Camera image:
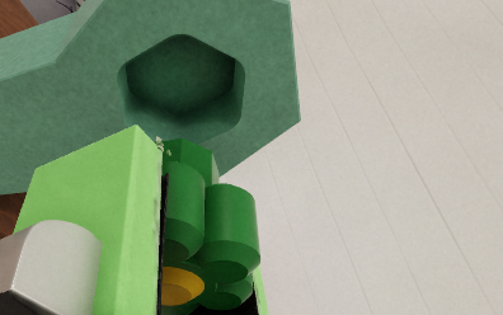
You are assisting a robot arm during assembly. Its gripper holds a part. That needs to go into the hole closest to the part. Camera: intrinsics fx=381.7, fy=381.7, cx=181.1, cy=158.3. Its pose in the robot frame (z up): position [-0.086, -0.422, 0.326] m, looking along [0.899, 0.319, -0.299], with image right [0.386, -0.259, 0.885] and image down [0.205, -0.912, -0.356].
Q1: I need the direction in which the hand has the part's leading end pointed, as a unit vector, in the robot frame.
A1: [0.50, 0.86, 0.10]
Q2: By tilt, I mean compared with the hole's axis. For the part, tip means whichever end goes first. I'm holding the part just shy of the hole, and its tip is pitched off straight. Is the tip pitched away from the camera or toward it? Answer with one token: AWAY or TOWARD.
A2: TOWARD
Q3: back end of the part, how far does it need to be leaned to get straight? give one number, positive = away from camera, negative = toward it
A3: -3°
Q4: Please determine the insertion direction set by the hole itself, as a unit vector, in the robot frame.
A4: [0.51, 0.86, 0.00]
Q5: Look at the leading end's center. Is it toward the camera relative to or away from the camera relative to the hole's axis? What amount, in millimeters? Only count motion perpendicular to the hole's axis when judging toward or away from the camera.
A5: Away, 0.4 mm
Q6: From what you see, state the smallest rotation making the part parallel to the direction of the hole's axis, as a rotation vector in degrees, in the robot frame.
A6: [-5, 3, -1]
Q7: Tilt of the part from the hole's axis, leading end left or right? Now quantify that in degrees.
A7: Right, 5°
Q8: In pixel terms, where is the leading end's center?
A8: (177, 167)
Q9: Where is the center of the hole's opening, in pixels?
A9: (181, 98)
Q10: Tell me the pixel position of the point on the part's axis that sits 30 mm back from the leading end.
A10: (167, 275)
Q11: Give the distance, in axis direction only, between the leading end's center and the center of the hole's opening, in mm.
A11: 30.9 mm
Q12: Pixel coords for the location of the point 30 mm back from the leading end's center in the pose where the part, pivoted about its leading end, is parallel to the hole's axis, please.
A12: (180, 271)
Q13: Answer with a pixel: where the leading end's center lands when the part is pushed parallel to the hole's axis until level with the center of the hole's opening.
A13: (175, 99)
